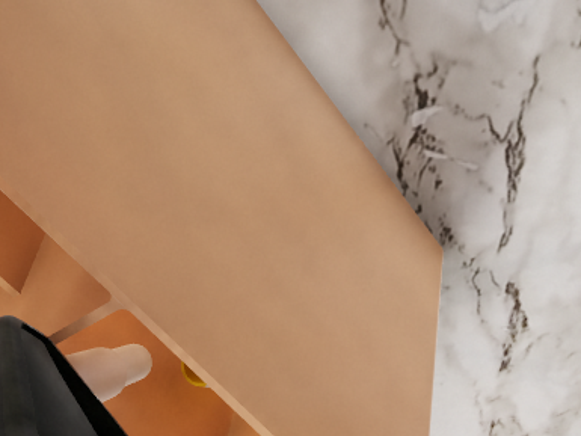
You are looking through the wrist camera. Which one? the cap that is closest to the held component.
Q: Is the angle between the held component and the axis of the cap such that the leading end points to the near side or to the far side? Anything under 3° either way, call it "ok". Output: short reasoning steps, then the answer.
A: If it were straight, the held component would be seen about 29° from end-on
It's seen about 14° from end-on
Its rear end leans 29 - 14 = 15° to the near side, so its leading end points to the far side
Answer: Far side

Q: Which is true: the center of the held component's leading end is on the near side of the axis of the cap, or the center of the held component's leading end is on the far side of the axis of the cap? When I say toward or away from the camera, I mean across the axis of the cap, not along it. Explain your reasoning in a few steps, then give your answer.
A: Leading end at [134, 362], cap at [200, 365]
Gap along the axis ≈ 25.1 mm
Pushed straight in, it lands at [187, 362]
Its miss has a component of 12.8 px to the far side
Scale that way ≈ 3.94 px/mm
Offset = 12.8 / 3.94 = 3.2 mm
Answer: Far side

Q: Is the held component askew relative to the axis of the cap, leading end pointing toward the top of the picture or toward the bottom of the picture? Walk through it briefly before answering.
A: Leading end at [134, 362]
30 mm back along its center line: [96, 375]
If it were straight, that would be at [53, 361]
The difference has a component of 13.9 px toward the bottom of the picture
At about 5.59 px/mm, that's 13.9 / 5.59 = 2.5 mm
Its rear end leans asin(2.5 / 30) = 5° that way, so its leading end points toward the top of the picture
Answer: Up

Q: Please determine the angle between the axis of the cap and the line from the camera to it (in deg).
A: 25°
